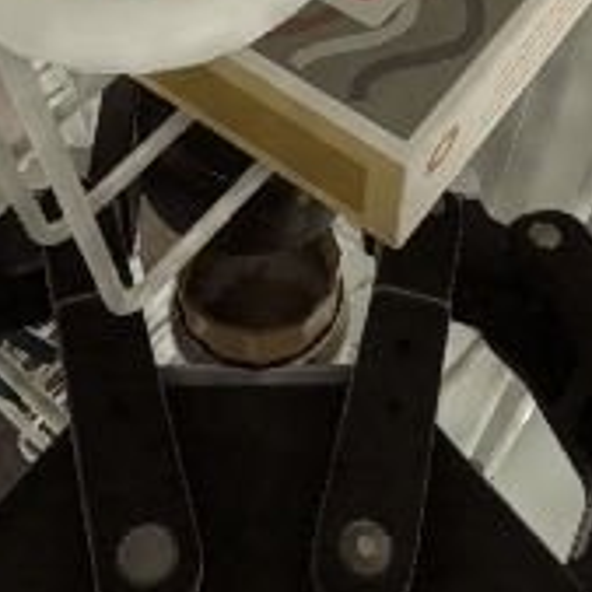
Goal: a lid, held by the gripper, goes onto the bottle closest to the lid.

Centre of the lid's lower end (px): (247, 158)
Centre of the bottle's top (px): (257, 257)
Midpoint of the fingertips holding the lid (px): (254, 77)
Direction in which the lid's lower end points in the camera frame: [-0.10, 0.61, 0.78]
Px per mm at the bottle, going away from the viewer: 3.9
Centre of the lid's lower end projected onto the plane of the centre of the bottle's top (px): (254, 237)

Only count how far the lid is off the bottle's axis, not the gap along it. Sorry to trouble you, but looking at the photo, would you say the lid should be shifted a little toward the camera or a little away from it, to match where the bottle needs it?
toward

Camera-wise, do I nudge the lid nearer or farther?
nearer

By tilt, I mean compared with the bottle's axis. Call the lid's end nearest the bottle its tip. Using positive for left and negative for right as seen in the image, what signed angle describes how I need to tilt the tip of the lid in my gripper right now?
-4°

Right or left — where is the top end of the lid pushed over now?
It is pushed over to the right.
